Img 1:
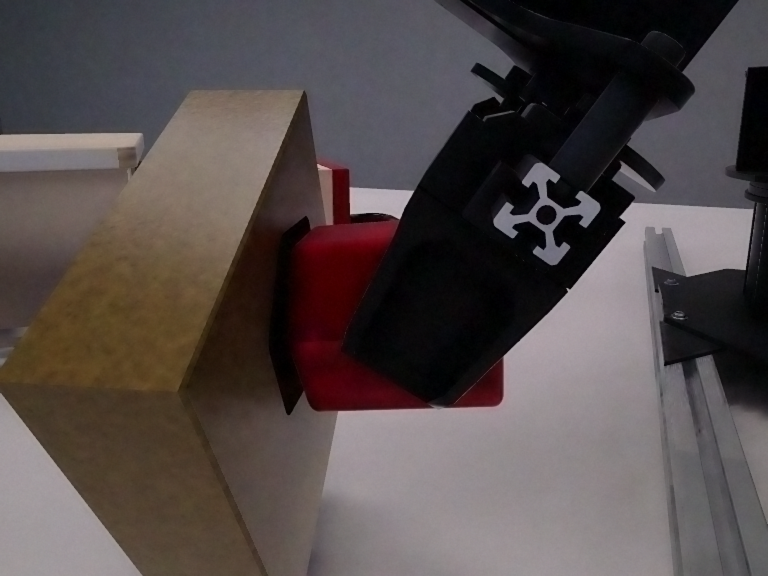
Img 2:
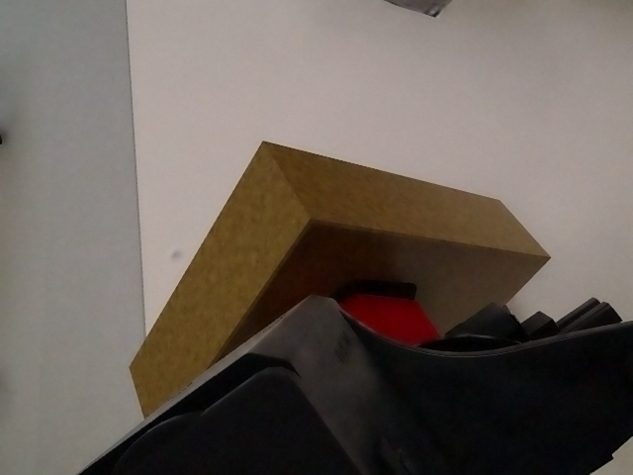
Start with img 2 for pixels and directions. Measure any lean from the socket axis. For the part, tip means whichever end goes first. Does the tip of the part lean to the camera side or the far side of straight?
It leans to the far side, by 5°.
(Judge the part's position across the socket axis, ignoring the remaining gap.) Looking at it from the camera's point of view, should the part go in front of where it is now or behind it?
front
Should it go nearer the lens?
Yes
